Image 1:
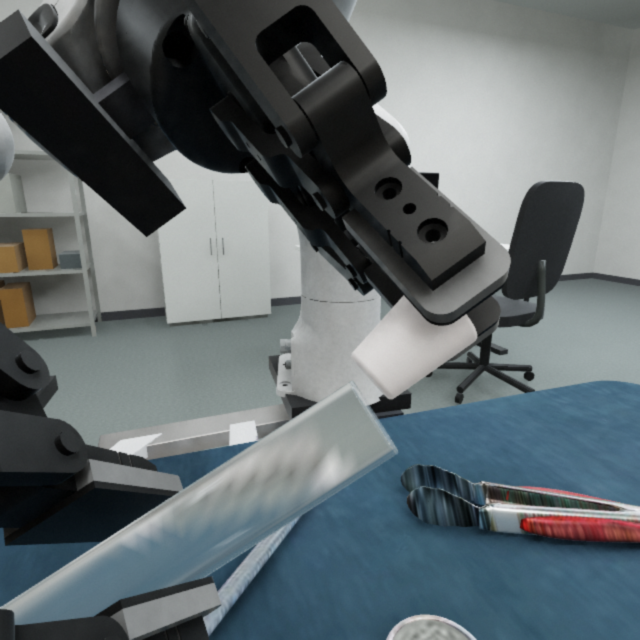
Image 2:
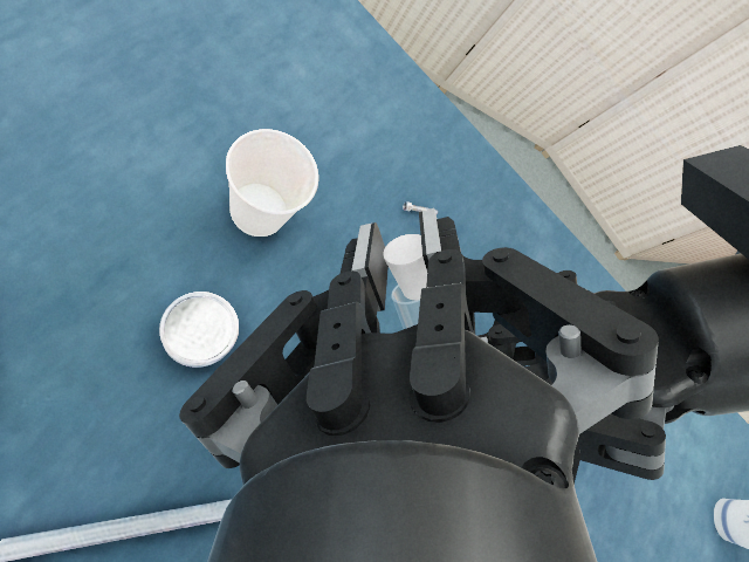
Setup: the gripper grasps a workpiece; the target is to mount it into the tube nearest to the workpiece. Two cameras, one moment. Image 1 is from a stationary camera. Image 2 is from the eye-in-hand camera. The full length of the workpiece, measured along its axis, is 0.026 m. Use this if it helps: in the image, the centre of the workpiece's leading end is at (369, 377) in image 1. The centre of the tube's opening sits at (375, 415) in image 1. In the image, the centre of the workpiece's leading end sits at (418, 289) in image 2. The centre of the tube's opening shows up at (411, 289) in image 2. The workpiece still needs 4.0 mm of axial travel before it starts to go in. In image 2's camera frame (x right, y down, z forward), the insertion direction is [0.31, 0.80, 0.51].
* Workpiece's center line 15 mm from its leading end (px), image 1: (414, 338)
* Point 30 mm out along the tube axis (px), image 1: (475, 350)
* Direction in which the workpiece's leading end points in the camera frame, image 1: [-0.75, 0.66, -0.05]
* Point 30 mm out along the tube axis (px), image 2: (394, 238)
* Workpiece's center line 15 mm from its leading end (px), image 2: (411, 266)
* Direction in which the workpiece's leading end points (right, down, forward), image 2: [0.29, 0.71, 0.64]
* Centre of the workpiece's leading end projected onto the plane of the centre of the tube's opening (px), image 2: (421, 296)
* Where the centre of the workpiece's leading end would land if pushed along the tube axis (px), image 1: (356, 386)
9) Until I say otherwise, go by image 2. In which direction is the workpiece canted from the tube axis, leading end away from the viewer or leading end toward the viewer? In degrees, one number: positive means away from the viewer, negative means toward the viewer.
9
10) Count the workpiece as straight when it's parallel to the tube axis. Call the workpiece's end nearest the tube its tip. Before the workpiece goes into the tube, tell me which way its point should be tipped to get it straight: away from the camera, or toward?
Toward
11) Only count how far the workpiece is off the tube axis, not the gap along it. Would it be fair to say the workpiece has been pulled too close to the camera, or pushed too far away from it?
pulled
